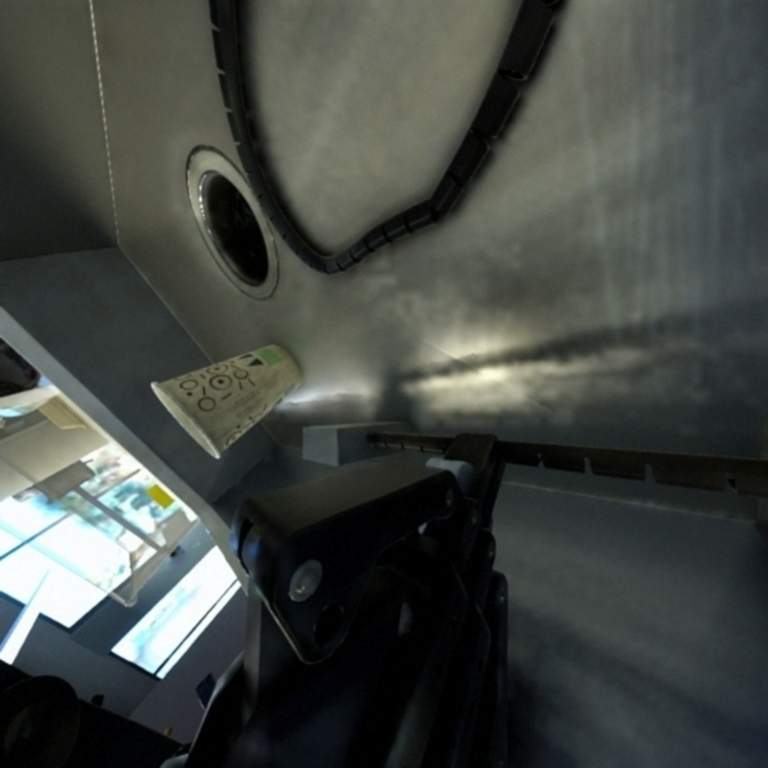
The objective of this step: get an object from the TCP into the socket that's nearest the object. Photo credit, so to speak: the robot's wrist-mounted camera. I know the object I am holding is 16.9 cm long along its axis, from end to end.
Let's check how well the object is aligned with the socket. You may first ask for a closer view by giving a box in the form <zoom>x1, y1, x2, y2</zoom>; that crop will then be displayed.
<zoom>330, 390, 430, 490</zoom>
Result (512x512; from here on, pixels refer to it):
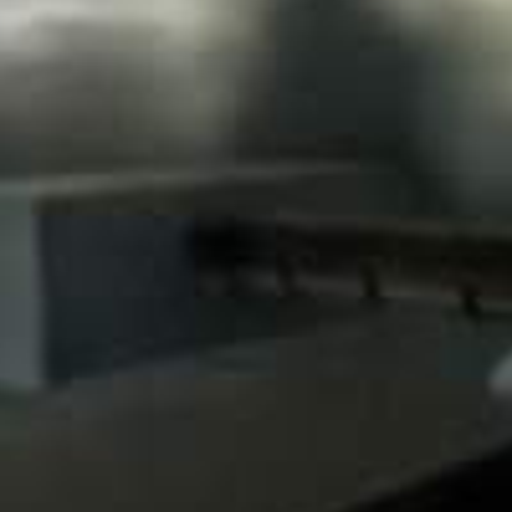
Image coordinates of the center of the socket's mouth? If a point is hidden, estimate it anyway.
x=214, y=249
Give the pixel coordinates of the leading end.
x=234, y=249
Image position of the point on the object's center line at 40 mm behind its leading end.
x=450, y=271
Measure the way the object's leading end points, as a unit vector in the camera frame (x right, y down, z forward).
[-0.71, 0.10, 0.70]
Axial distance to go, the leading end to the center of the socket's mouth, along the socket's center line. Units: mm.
1.1 mm
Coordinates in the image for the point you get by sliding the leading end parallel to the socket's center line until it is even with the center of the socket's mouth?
x=228, y=249
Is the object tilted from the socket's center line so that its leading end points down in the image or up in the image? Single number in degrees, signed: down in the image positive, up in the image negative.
-1
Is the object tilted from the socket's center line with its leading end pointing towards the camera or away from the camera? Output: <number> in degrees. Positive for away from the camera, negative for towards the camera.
1
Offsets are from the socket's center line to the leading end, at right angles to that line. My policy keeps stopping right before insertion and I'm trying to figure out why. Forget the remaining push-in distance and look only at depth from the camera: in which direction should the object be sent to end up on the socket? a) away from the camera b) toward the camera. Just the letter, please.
b
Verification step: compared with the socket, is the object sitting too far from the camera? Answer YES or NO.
YES
